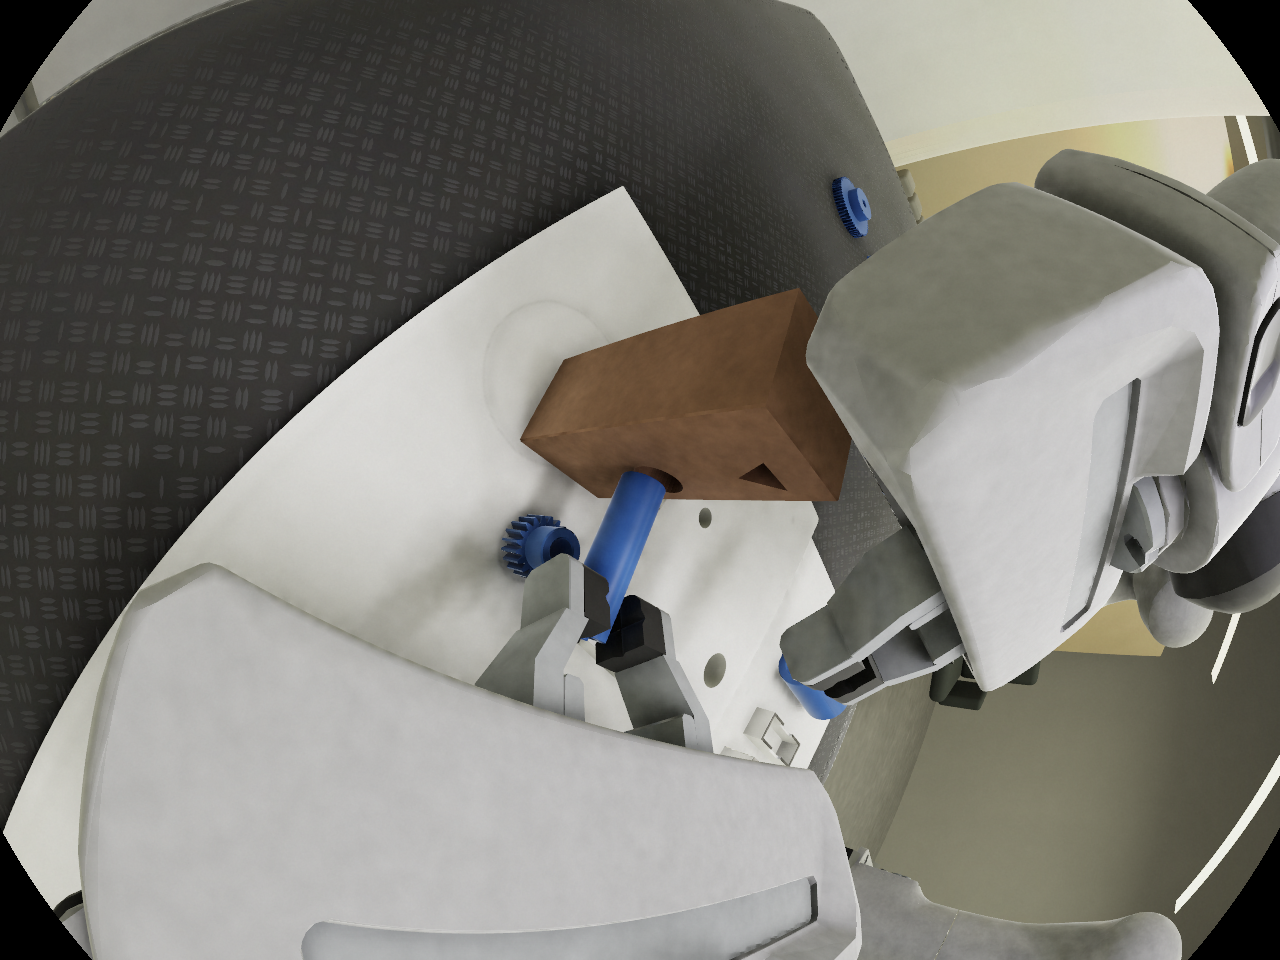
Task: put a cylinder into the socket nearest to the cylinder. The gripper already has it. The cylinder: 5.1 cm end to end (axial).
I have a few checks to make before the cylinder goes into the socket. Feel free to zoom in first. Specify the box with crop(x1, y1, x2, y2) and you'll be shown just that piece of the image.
crop(590, 420, 750, 580)
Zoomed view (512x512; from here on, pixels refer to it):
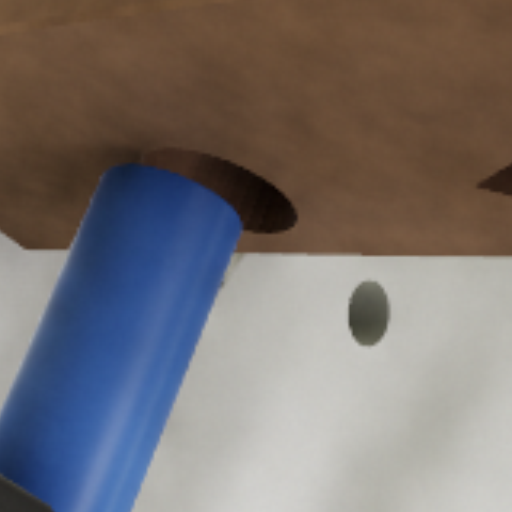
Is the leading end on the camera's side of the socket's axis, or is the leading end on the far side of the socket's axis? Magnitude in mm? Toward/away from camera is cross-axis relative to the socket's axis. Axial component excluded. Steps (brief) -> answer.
Leading end at (173,197), socket at (217,192)
Gap along the axis ≈ 1.8 mm
Pushed straight in, it lands at (180,181)
Its miss has a component of 4.5 px away from the camera
Scale that way ≈ 3.86 px/mm
Offset = 4.5 / 3.86 = 1.2 mm
So: 1.2 mm to the far side
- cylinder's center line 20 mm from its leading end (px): (96,384)
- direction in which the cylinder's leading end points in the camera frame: [0.36, -0.86, 0.37]
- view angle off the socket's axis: 68°
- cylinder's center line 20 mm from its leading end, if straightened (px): (95,384)
